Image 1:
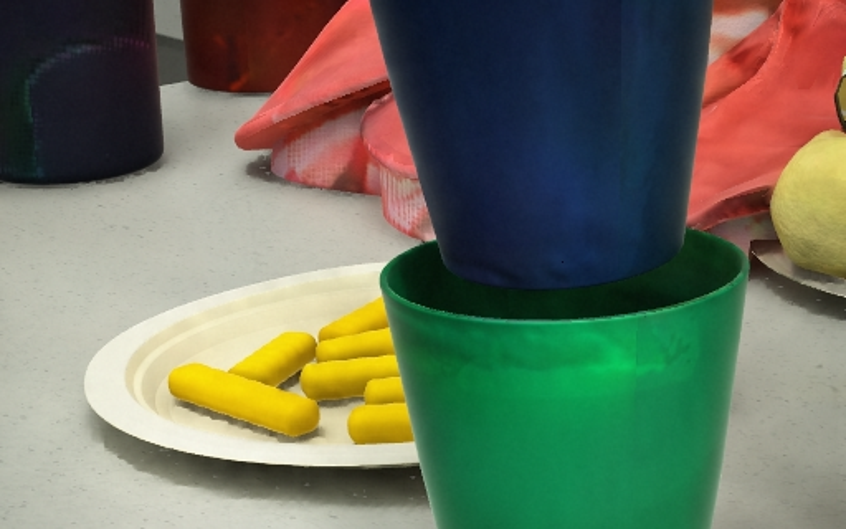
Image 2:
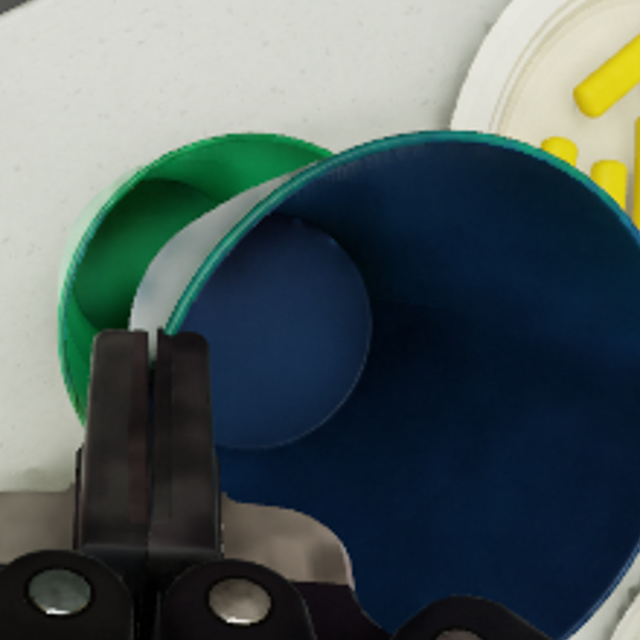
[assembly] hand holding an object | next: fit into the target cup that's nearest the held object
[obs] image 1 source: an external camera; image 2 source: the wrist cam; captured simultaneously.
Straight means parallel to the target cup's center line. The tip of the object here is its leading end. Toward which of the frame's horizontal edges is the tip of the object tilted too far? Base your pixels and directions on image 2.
Toward the bottom edge
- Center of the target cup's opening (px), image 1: [563, 266]
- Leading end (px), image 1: [562, 250]
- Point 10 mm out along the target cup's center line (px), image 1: [561, 221]
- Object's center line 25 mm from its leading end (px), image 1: [554, 137]
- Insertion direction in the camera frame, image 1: [0.06, 0.96, 0.27]
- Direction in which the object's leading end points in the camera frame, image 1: [0.09, 0.94, 0.32]
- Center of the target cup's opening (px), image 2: [251, 327]
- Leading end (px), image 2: [255, 331]
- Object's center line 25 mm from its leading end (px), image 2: [296, 355]
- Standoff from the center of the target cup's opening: 4 mm
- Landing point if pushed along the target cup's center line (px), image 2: [249, 327]
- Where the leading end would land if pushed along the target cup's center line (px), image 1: [563, 267]
